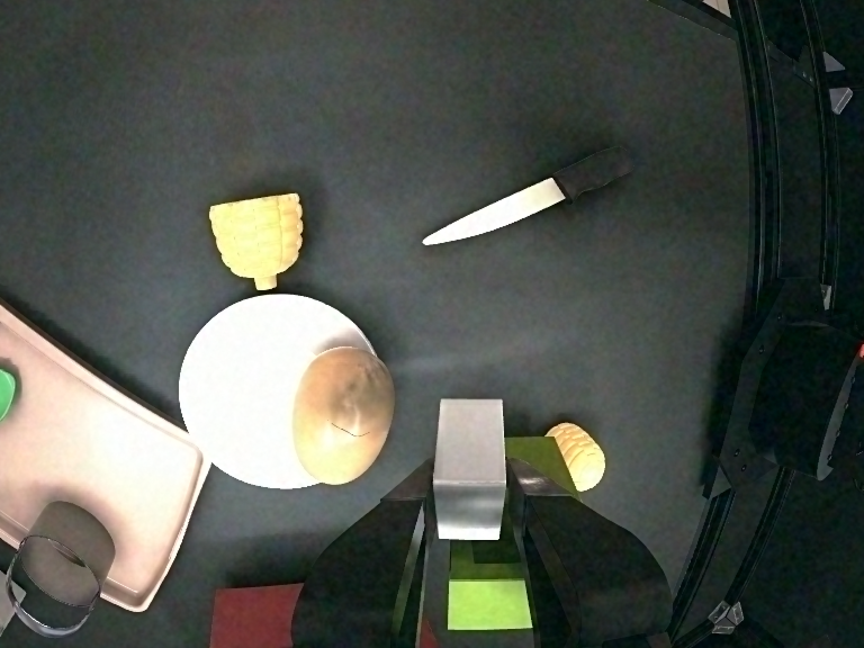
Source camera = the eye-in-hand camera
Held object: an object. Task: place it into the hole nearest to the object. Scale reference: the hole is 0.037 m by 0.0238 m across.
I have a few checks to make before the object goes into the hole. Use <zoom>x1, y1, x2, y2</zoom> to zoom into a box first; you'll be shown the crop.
<zoom>350, 360, 630, 640</zoom>
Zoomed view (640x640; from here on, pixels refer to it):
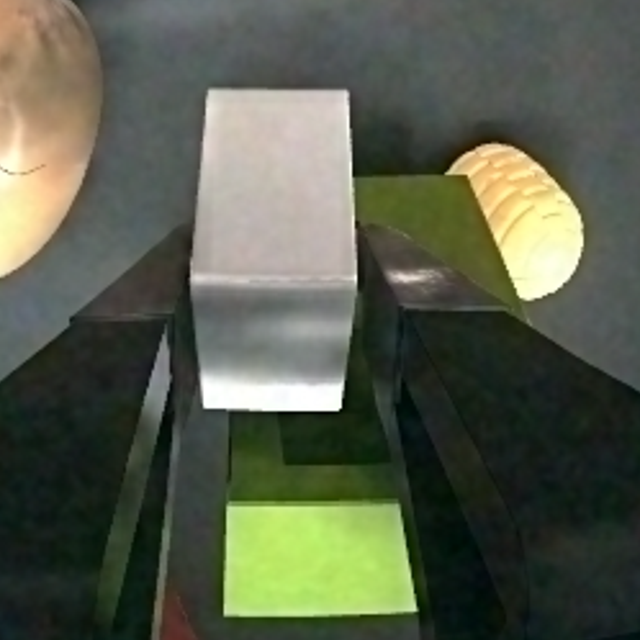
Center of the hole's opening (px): (347, 391)
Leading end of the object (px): (274, 318)
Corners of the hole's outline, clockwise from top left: (275, 328), (402, 327), (431, 461), (279, 465)
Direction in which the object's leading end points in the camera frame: [0.06, 0.82, 0.57]
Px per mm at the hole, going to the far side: 3.7

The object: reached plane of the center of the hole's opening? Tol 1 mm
No
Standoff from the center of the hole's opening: 16.4 mm
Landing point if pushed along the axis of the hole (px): (271, 393)
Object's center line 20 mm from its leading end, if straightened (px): (279, 213)

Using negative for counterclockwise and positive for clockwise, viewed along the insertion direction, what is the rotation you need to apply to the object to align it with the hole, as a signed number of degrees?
-2°

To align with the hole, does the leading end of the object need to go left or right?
Right

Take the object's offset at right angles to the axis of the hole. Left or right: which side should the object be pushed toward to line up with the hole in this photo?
right

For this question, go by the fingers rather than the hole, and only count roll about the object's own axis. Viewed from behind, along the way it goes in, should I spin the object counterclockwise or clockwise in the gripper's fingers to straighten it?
counterclockwise

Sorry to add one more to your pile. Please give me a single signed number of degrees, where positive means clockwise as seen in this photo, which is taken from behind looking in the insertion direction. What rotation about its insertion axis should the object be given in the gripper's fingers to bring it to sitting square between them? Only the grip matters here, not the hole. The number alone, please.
-2

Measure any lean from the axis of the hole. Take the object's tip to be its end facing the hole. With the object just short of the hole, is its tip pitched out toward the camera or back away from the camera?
Back away from the camera
